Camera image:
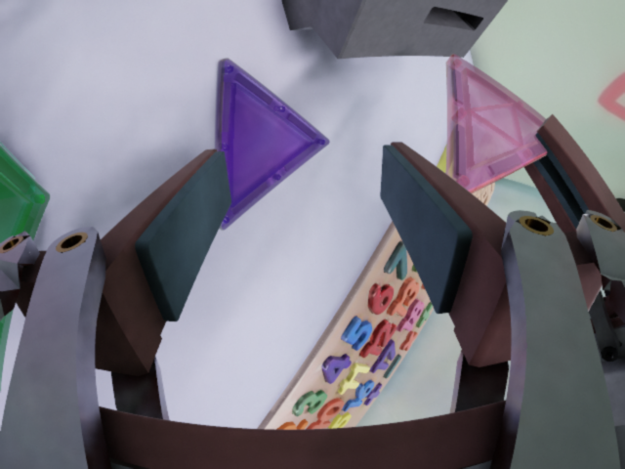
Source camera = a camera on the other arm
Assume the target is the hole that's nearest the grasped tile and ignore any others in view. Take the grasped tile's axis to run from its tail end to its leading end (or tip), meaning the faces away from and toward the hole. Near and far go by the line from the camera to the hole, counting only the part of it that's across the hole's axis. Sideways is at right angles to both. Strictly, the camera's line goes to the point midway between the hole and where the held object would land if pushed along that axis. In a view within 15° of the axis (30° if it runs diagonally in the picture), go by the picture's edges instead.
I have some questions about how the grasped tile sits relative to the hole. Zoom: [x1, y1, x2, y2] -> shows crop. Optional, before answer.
[330, 0, 590, 260]
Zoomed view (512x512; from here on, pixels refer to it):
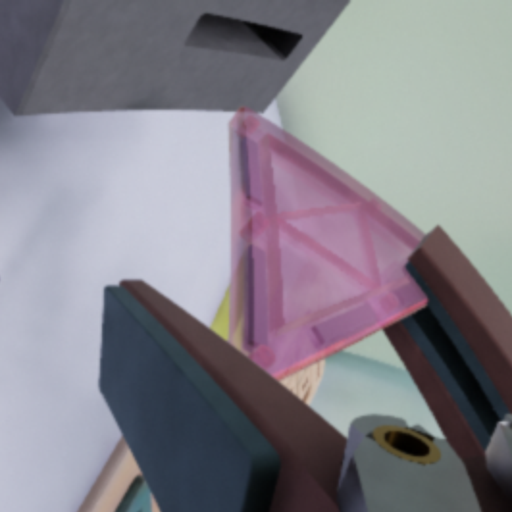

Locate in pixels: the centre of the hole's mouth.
(248, 38)

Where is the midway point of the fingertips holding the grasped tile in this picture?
(410, 270)

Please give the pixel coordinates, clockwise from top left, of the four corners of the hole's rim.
(202, 12), (304, 35), (284, 61), (182, 45)

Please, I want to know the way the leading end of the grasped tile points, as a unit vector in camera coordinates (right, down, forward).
[-0.45, -0.87, 0.22]

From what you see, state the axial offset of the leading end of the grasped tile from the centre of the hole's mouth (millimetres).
16.8

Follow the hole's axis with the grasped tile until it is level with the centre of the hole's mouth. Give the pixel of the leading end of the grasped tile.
(188, 63)

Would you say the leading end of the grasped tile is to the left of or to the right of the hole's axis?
Left

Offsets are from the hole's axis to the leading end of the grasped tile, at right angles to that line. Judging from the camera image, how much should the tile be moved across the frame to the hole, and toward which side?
14.6 mm toward the right

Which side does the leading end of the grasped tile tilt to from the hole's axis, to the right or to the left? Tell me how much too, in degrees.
1 deg left

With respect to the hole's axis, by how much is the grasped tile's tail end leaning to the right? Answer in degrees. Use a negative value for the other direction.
1

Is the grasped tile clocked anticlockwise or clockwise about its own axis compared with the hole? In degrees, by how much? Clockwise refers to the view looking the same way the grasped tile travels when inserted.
1 deg clockwise

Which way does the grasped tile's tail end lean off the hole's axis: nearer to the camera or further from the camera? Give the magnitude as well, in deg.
0 deg
